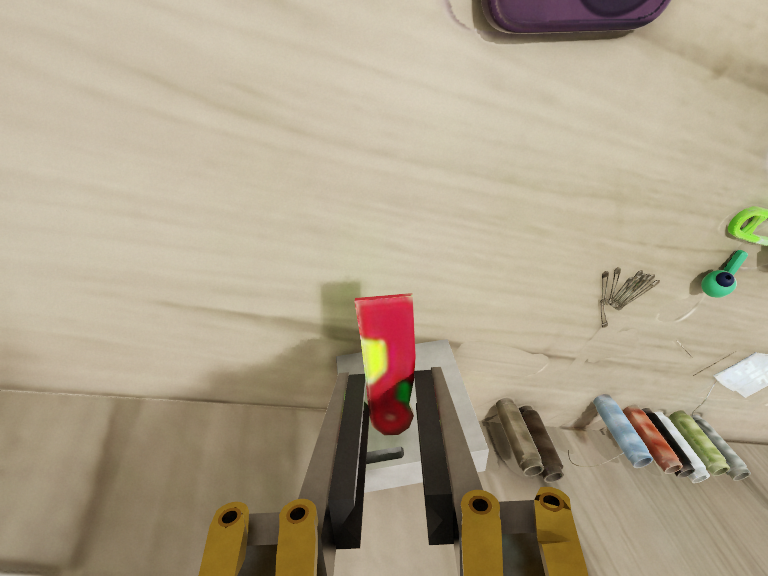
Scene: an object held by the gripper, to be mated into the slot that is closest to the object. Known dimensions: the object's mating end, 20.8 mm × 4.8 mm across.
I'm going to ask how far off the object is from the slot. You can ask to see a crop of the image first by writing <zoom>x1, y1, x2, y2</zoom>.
<zoom>290, 290, 520, 520</zoom>
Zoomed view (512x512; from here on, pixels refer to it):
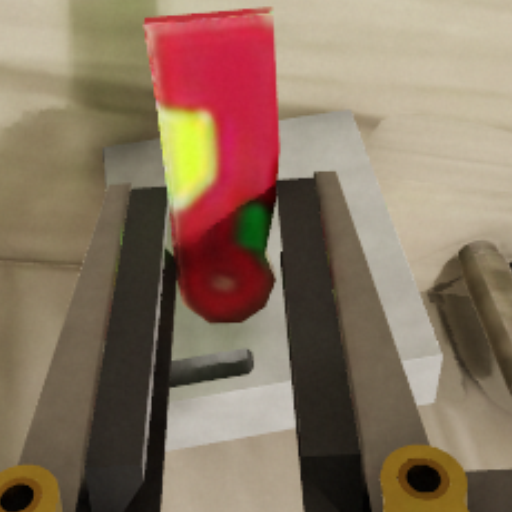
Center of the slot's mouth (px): (206, 368)
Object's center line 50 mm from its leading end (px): (214, 116)
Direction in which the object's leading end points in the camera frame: [0.07, 0.91, 0.41]
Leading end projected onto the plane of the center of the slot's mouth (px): (234, 378)
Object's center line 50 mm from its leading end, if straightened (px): (216, 162)
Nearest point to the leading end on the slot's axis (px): (199, 308)
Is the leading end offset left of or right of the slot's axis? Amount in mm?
Right, 6 mm
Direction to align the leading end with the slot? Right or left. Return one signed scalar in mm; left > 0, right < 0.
6
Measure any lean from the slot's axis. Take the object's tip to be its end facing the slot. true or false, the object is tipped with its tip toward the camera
true
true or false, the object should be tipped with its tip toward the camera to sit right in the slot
false
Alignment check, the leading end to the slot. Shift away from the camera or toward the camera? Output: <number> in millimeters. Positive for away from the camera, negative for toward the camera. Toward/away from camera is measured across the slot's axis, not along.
3
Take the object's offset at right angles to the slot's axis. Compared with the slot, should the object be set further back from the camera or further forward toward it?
Further back
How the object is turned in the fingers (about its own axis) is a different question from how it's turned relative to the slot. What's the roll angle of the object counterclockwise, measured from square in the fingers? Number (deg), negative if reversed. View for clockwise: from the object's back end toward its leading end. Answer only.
6
